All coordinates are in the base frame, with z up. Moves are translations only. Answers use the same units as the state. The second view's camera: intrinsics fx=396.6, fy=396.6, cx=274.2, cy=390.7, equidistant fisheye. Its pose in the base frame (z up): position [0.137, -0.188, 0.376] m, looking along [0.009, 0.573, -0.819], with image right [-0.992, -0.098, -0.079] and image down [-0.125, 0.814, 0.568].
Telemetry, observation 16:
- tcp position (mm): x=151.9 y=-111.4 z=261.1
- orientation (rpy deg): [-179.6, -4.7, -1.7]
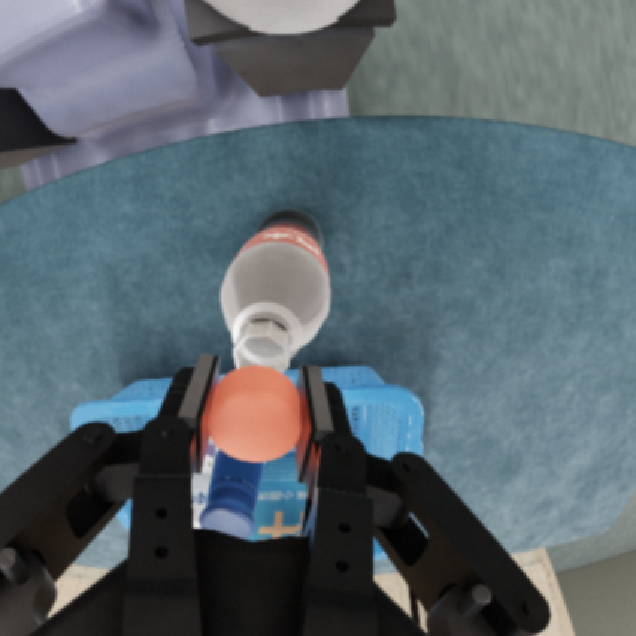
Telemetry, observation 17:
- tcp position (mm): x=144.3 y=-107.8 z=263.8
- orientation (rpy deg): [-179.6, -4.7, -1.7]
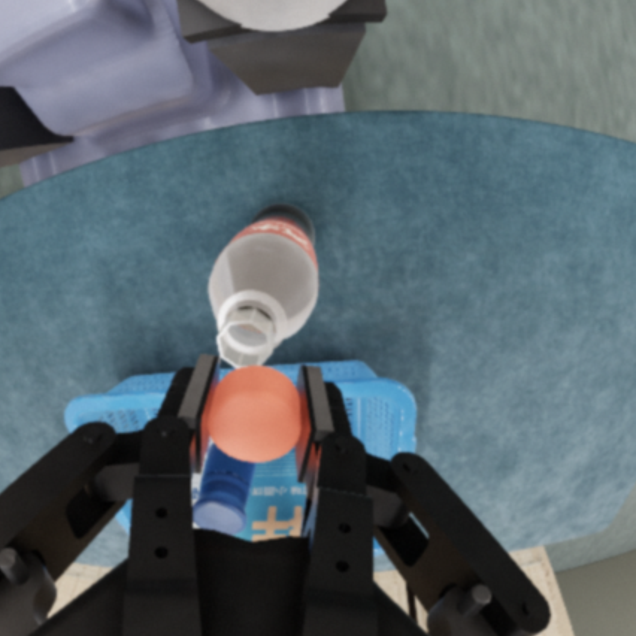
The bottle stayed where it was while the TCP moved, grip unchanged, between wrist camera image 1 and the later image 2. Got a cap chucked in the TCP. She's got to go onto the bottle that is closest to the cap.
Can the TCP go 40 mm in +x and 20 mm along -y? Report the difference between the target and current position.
x=40.0 y=-20.0 z=0.0

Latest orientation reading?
[-179.6, -4.7, -1.7]

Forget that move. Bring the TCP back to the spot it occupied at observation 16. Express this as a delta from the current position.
x=7.6 y=-3.6 z=-2.7
